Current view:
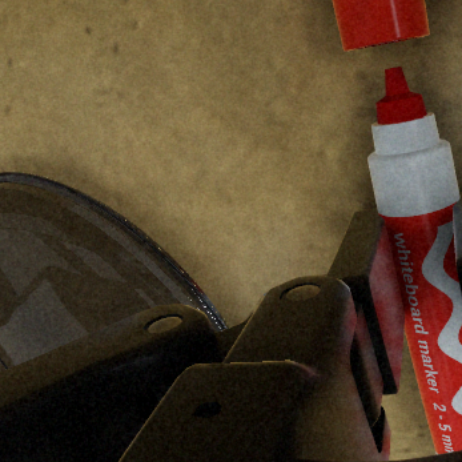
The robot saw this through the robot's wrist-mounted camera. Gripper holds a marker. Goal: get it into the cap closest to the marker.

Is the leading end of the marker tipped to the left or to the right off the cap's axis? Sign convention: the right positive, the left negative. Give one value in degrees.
+1
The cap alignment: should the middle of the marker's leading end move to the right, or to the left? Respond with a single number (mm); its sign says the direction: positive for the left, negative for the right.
+0.3
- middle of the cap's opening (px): (386,43)
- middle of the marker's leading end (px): (393,67)
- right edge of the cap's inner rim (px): (422,36)
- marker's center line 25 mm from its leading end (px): (416,193)
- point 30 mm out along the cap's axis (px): (417,196)
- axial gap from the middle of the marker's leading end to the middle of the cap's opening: 4.8 mm
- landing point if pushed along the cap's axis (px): (388,43)
